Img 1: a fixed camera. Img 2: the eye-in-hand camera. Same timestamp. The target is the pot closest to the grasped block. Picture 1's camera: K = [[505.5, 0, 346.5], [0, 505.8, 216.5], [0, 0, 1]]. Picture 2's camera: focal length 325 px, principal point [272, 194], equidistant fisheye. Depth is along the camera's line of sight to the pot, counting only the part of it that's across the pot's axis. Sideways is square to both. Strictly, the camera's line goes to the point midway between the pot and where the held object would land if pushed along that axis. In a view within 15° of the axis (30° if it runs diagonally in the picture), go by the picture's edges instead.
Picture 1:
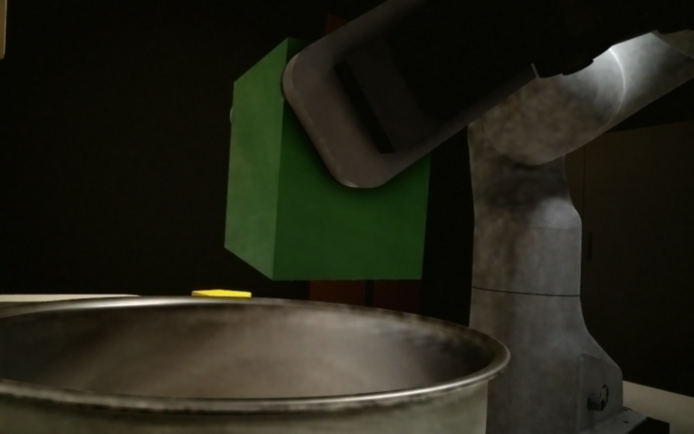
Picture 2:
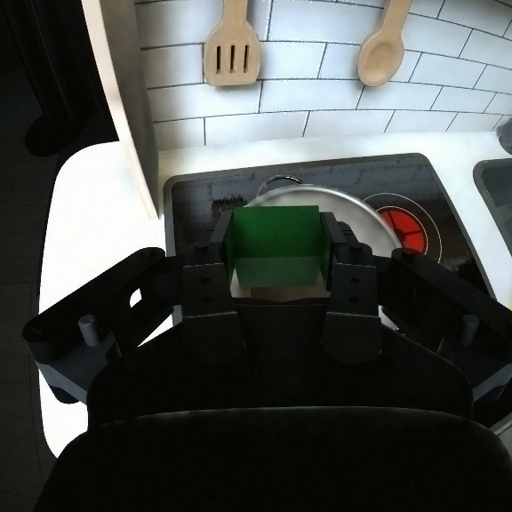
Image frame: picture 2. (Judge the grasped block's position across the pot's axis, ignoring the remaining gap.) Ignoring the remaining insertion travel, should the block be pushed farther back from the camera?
Yes.
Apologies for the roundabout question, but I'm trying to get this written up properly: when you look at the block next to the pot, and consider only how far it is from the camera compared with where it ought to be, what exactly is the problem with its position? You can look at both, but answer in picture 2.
It's too close to the camera
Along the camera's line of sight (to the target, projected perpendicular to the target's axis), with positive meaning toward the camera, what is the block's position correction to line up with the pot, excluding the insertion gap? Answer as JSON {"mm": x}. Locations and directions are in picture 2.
{"mm": -18.1}
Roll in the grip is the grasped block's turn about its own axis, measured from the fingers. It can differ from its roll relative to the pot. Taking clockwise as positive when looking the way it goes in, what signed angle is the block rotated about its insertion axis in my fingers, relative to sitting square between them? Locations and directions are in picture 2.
-1.7°
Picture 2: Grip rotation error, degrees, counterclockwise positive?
+1.7°
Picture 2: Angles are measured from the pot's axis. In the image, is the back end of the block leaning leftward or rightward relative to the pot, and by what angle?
Leftward, 6.4°
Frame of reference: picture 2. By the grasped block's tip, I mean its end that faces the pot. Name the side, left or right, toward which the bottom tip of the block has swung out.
right
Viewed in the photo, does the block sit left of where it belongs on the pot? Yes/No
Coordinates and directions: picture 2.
Yes
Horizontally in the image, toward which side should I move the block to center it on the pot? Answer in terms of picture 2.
The right.
